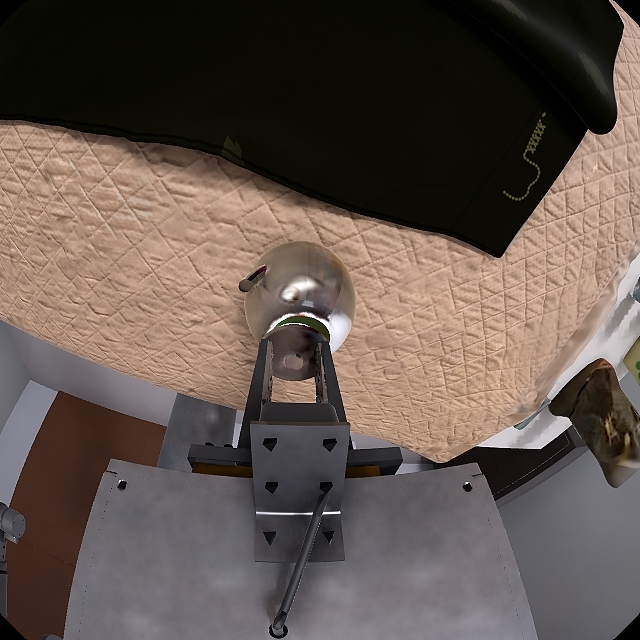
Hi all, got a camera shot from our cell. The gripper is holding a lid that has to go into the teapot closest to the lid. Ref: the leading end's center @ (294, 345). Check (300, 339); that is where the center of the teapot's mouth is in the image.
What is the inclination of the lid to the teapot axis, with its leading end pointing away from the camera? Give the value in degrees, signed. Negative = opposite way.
4
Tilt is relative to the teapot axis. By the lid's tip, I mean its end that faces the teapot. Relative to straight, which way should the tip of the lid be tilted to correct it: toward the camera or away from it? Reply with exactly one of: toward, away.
toward
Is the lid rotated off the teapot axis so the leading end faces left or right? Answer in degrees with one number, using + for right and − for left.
0
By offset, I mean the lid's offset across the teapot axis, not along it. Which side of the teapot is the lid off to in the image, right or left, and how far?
Left, 4.0 mm
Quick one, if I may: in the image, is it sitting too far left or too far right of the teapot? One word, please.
left
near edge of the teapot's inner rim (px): (300, 315)
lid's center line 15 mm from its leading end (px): (294, 360)
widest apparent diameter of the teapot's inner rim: 60 px
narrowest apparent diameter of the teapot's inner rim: 44 px
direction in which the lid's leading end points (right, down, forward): [-0.06, -0.57, 0.82]
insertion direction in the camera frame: [-0.06, -0.62, 0.78]
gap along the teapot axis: 5.7 mm
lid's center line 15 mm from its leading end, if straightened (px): (294, 361)
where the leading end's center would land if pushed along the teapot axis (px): (294, 339)
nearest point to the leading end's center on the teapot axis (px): (300, 345)
